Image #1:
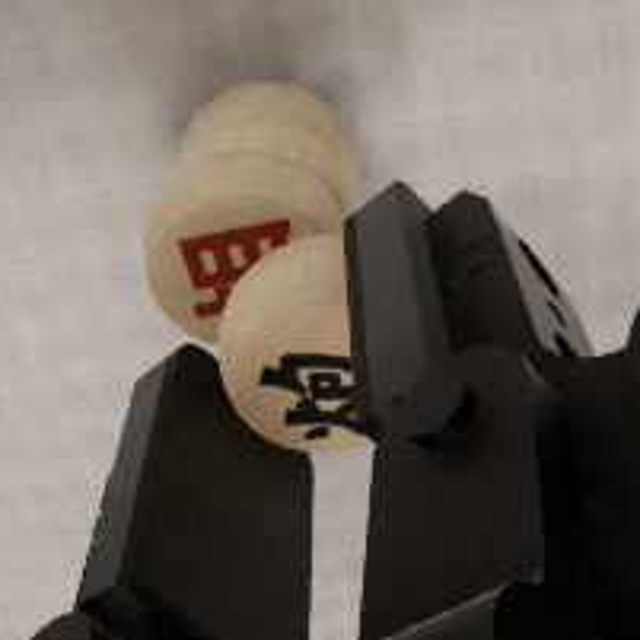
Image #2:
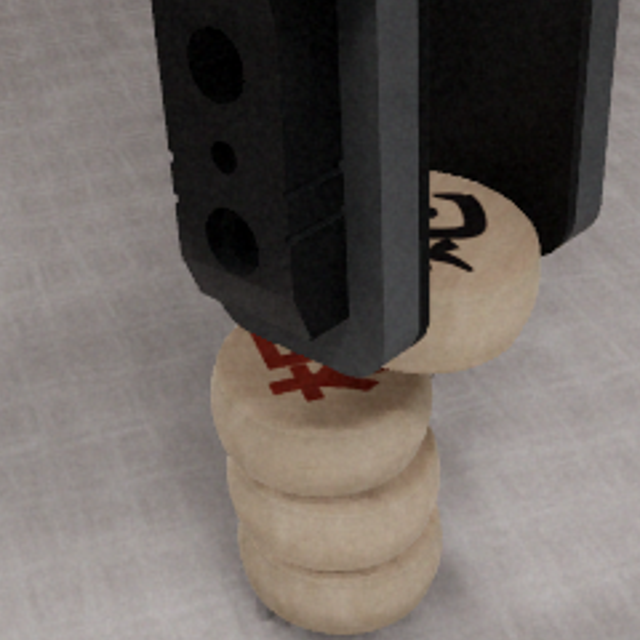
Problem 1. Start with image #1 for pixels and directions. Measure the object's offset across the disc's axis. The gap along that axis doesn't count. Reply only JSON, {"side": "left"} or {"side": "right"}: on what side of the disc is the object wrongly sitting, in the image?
{"side": "right"}

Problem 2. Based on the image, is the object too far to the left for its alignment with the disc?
No

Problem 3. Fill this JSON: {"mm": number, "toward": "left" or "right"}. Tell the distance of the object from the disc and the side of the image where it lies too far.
{"mm": 9.2, "toward": "right"}

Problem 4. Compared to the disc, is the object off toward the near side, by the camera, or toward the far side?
Toward the far side, 0.9 mm.

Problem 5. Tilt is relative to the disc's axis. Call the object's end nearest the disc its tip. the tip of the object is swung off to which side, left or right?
left

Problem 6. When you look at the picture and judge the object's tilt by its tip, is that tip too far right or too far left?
The tip is too far left.

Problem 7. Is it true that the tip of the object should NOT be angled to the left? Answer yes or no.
yes
